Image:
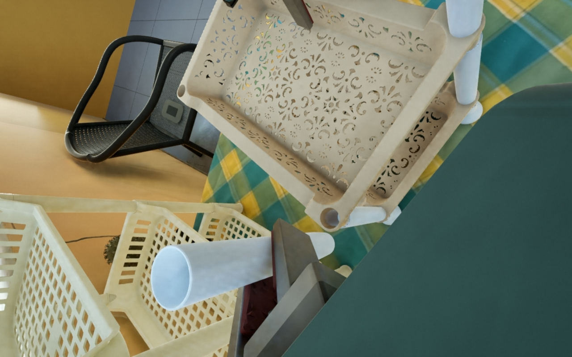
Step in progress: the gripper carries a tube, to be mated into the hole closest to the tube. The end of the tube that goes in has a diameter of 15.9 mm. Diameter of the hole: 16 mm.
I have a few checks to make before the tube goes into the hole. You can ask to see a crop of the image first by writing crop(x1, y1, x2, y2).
crop(300, 180, 400, 280)
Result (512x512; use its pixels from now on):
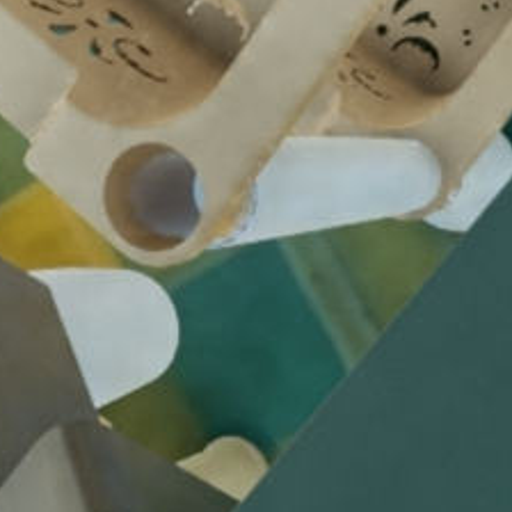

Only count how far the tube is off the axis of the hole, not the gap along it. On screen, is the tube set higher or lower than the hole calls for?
lower

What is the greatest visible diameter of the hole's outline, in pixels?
111 px

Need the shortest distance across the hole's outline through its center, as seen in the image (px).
99 px

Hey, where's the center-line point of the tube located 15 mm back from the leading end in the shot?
[80, 337]

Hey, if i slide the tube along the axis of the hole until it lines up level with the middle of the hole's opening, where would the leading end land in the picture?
[190, 311]

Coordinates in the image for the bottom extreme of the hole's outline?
[161, 252]

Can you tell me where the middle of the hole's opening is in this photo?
[152, 196]

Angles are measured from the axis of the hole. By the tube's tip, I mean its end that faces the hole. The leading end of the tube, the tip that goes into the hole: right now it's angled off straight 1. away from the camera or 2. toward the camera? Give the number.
1

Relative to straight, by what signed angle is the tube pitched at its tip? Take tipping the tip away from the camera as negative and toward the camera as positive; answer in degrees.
-5°

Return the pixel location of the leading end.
[125, 327]

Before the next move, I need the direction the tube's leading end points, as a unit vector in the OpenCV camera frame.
[0.50, 0.13, 0.86]

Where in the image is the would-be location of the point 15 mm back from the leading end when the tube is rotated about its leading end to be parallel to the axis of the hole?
[71, 340]

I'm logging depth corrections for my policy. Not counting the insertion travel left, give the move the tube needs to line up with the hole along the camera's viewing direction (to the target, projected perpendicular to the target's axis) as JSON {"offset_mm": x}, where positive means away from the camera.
{"offset_mm": 2.8}

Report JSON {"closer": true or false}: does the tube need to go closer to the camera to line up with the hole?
{"closer": false}

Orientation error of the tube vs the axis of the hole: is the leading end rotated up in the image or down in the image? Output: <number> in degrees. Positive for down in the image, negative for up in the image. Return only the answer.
1

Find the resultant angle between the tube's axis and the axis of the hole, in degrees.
5°
